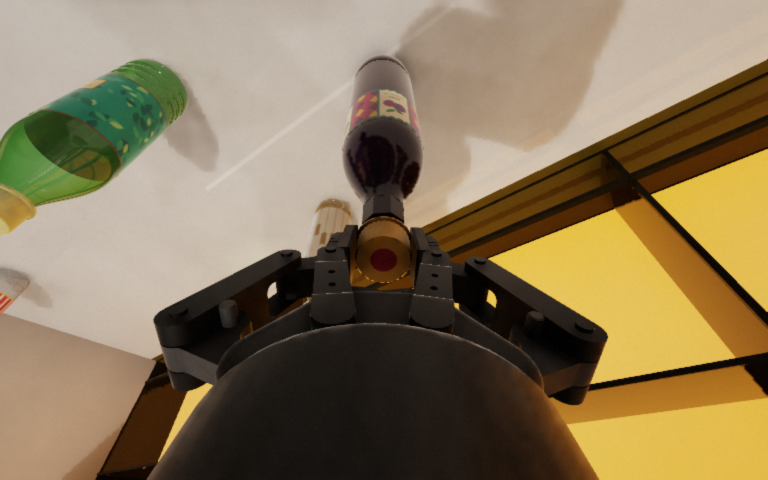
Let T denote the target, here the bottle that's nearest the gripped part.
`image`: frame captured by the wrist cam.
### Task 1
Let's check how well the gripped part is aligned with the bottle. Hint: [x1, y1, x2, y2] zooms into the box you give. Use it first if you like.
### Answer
[310, 200, 420, 310]
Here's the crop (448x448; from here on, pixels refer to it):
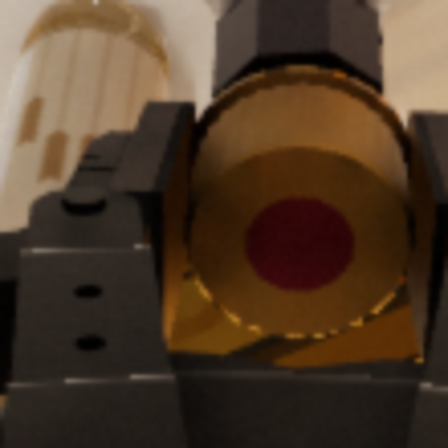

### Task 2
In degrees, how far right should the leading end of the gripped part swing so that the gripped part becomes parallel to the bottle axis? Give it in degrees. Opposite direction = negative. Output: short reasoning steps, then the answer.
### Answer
Leading end at (299, 173)
10 mm back along its center line: (299, 207)
If it were straight, that would be at (299, 227)
The difference has a component of 0.3 px right
At about 7.36 px/mm, that's 0.3 / 7.36 = 0.0 mm
Its back end leans asin(0.0 / 10) = 0° that way
Answer: 0

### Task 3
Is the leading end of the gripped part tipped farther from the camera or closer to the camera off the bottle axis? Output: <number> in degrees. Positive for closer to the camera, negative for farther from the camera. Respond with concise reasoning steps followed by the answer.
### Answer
If it were straight, the gripped part would be seen about 47° from end-on
It's seen about 27° from end-on
Its back end leans 47 - 27 = 20° closer to the camera, so its leading end points farther from the camera
Answer: -20

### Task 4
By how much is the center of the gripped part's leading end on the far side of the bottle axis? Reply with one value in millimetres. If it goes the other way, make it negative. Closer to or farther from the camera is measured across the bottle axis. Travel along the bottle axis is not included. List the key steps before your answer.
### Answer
Leading end at (299, 173), bottle at (300, 116)
Gap along the axis ≈ 7.6 mm
Pushed straight on, it lands at (299, 135)
Its miss has a component of 19.1 px farther from the camera
Scale that way ≈ 4.89 px/mm
Offset = 19.1 / 4.89 = 3.9 mm
Answer: 3.9

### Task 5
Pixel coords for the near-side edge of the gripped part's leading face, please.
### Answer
(299, 66)

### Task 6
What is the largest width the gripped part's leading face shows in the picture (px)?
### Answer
232

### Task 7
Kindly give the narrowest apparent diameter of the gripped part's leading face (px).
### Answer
205

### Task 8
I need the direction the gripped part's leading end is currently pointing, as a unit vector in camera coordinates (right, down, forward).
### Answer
[0.00, -0.45, 0.89]

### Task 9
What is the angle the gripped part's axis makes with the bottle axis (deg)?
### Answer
20
